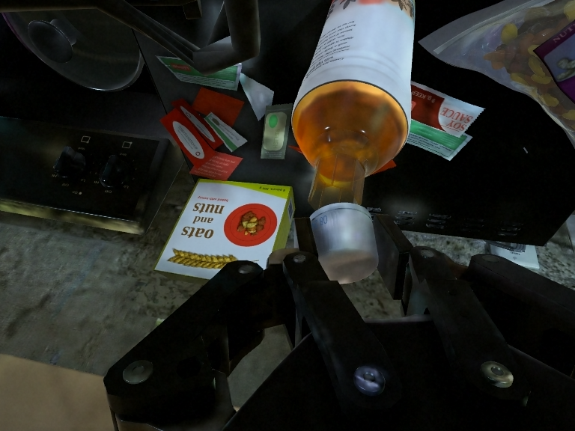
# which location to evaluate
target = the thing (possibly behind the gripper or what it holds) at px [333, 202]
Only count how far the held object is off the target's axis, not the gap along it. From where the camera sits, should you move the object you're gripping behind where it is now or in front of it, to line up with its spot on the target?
In front
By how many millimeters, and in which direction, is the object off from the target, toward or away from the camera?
5.4 mm away from the camera
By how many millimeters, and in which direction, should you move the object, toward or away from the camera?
5.4 mm toward the camera
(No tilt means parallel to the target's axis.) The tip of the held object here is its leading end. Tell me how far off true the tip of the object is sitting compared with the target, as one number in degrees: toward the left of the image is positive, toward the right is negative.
12°
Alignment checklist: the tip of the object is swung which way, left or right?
left
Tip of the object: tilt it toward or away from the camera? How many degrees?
Toward, 2°
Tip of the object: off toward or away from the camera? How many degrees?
Away, 2°
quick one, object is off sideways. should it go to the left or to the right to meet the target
to the left
